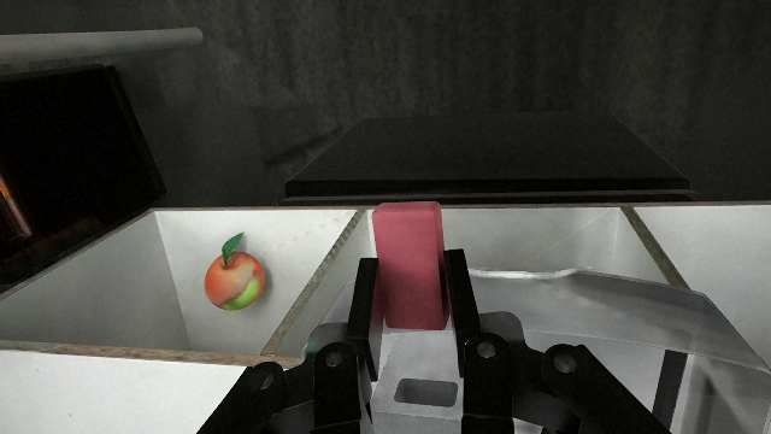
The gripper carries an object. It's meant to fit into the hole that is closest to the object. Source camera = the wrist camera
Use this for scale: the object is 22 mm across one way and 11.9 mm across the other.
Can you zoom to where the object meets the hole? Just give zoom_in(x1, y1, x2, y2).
zoom_in(260, 104, 590, 434)
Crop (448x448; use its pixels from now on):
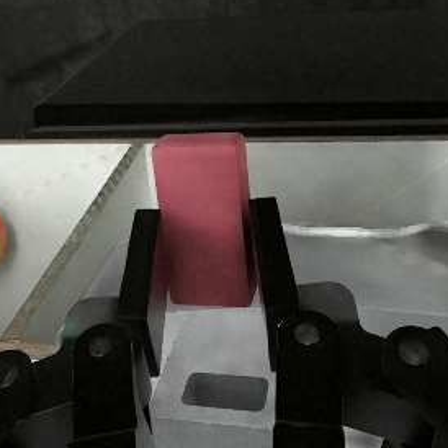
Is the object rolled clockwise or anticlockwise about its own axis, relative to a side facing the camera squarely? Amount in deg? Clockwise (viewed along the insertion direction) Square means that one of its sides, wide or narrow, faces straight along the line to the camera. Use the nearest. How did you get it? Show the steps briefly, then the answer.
Across its leading end, its midline runs from (175, 295) to (255, 299)
Square to the camera, that would run from (174, 301) to (255, 293)
So it's rolled about 16° clockwise
So: 16° clockwise
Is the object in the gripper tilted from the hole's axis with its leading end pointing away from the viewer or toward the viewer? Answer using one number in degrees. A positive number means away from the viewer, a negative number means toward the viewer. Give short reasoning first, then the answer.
Leading end at (214, 297)
30 mm back along its center line: (203, 191)
If it were straight, that would be at (203, 194)
The difference has a component of 3.6 px away from the viewer
At about 1.67 px/mm, that's 3.6 / 1.67 = 2.2 mm
Its tail end leans asin(2.2 / 30) = 4° that way, so its leading end points toward the viewer
So: -4
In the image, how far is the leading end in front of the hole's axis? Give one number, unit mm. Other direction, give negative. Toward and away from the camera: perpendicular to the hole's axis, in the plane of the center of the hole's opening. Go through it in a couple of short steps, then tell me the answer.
Leading end at (214, 297), hole at (225, 391)
Gap along the axis ≈ 36.5 mm
Pushed straight in, it lands at (226, 407)
Its miss has a component of 16.2 px toward the viewer
Scale that way ≈ 2.44 px/mm
Offset = 16.2 / 2.44 = 6.6 mm
So: 6.6
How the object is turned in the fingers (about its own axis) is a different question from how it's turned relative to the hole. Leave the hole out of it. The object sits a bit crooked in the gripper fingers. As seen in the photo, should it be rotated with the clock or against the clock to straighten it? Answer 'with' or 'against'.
against
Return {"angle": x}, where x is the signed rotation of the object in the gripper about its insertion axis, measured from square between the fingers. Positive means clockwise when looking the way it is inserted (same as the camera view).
{"angle": 12}
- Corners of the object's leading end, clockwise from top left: (181, 285), (258, 288), (251, 310), (169, 307)
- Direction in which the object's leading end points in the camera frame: [0.12, 0.95, 0.29]
